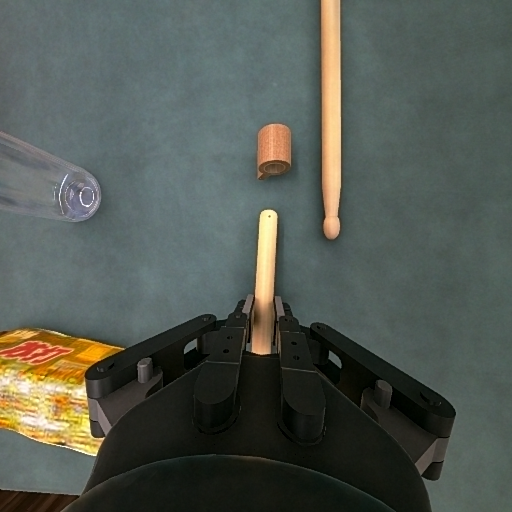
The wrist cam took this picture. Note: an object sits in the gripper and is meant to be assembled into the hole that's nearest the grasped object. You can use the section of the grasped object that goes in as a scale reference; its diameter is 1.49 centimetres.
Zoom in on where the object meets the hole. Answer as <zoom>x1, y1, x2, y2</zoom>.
<zoom>190, 130, 330, 270</zoom>
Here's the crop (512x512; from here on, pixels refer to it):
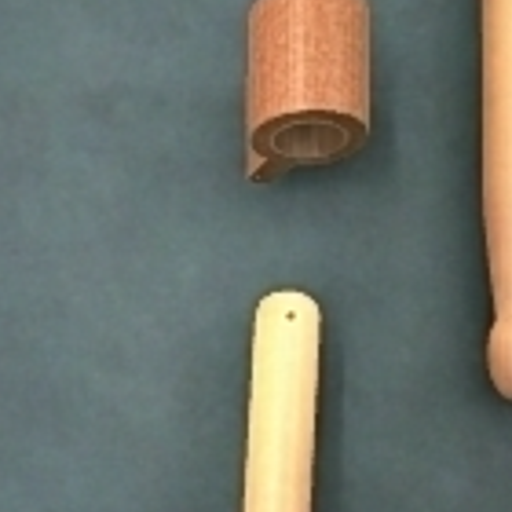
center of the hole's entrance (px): (308, 140)
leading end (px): (289, 294)
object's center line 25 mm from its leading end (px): (283, 399)
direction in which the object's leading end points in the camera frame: [0.06, -0.99, 0.08]
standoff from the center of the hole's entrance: 3.29 cm
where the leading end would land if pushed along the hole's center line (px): (288, 153)
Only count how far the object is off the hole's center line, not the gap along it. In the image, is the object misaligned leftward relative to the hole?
Yes
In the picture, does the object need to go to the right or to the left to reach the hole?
It needs to go to the right.
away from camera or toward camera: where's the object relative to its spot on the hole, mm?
away from camera, 6.0 mm
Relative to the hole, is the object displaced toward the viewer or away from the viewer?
Away from the viewer
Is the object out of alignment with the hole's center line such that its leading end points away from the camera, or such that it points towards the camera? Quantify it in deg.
6° away
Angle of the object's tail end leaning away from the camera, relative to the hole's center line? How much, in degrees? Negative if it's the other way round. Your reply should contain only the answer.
-6
